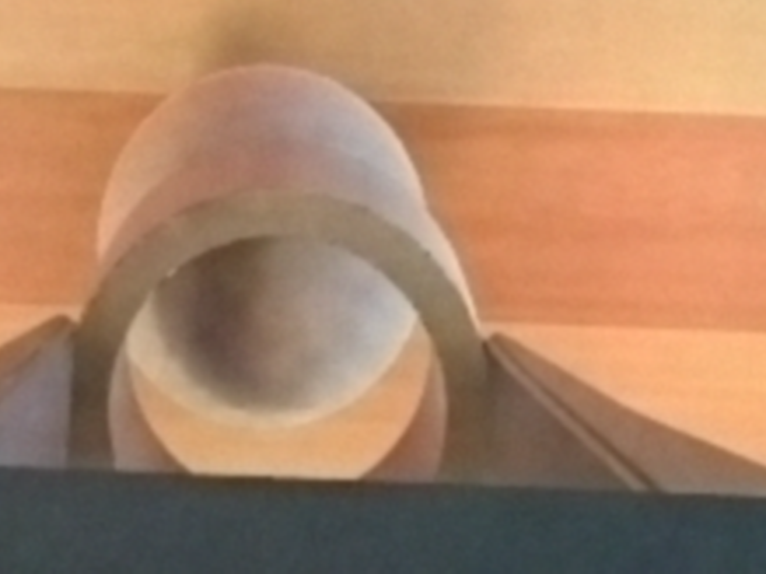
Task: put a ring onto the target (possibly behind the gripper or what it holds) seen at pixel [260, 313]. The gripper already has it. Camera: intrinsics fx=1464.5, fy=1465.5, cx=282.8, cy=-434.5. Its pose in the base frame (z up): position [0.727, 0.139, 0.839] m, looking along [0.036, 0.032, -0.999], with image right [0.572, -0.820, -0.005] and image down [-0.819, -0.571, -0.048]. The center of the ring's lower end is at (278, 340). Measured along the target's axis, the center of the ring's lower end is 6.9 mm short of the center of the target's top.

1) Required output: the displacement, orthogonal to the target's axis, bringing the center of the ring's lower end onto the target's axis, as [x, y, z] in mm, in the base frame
[-1.5, 1.5, 0.0]

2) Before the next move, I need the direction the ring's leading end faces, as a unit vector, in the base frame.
[-0.04, -0.02, -1.00]

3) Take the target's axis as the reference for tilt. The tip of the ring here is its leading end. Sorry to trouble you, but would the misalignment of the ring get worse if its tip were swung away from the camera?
Yes

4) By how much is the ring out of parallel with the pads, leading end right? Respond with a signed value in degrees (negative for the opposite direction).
0
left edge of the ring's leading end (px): (84, 333)
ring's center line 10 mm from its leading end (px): (278, 384)
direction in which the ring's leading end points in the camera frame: [0.00, 0.09, 1.00]
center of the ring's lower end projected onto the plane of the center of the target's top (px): (279, 310)
